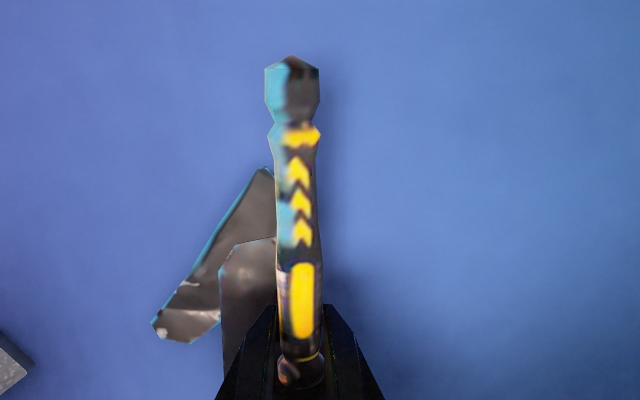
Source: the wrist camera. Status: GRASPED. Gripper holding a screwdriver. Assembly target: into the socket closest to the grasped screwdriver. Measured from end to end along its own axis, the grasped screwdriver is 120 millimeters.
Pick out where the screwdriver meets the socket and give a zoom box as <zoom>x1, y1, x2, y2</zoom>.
<zoom>200, 180, 420, 400</zoom>
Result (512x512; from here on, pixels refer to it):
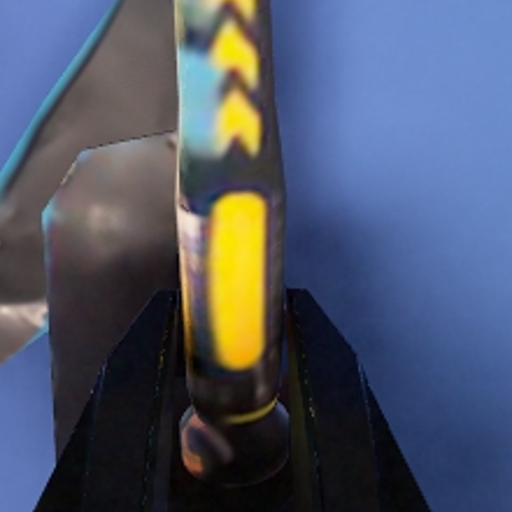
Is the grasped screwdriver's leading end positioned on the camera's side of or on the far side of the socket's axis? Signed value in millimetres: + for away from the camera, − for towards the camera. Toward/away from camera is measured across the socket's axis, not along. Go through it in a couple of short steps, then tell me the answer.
Leading end at (235, 452), socket at (236, 471)
Gap along the axis ≈ 1.2 mm
Pushed straight in, it lands at (235, 456)
Its miss has a component of 14.4 px away from the camera
Scale that way ≈ 5.18 px/mm
Offset = 14.4 / 5.18 = 2.8 mm
=> 2.8
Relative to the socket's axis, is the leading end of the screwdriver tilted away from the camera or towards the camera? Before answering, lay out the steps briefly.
If it were straight, the screwdriver would be seen about 37° from end-on
It's seen about 40° from end-on
Its rear end leans 40 - 37 = 3° away from the camera, so its leading end points towards the camera
=> Towards
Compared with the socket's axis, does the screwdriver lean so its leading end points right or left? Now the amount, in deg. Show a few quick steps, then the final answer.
Leading end at (235, 452)
50 mm back along its center line: (228, 214)
If it were straight, that would be at (221, 222)
The difference has a component of 7.6 px right
At about 6.81 px/mm, that's 7.6 / 6.81 = 1.1 mm
Its rear end leans asin(1.1 / 50) = 1° that way, so its leading end points left
=> 1 degree left
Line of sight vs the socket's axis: 36 degrees
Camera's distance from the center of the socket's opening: 16.1 cm
